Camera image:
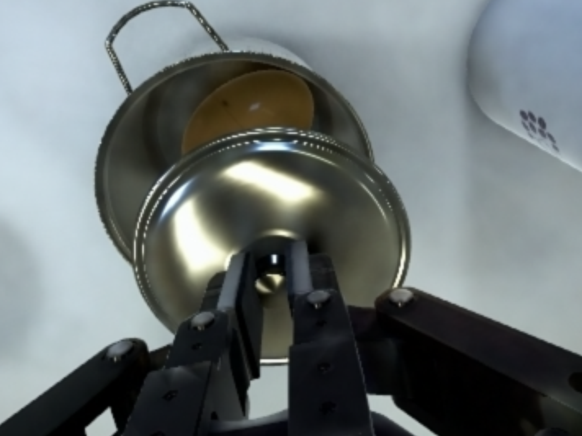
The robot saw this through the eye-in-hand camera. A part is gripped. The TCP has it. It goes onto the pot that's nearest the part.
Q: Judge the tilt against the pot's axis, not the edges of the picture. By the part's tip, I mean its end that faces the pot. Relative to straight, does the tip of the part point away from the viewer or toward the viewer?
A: toward
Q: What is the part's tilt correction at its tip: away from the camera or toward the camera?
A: The tip needs 2° away from the camera.
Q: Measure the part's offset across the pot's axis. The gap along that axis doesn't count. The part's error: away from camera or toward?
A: Away from the camera.
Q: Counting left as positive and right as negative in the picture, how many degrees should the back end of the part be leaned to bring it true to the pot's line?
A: -3°
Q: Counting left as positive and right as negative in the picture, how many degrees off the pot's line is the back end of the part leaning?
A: 3°
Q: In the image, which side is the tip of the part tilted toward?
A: Right
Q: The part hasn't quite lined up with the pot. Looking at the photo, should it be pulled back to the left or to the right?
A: It should be pulled back to the left.
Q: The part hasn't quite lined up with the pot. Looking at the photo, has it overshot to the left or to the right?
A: It has overshot to the right.
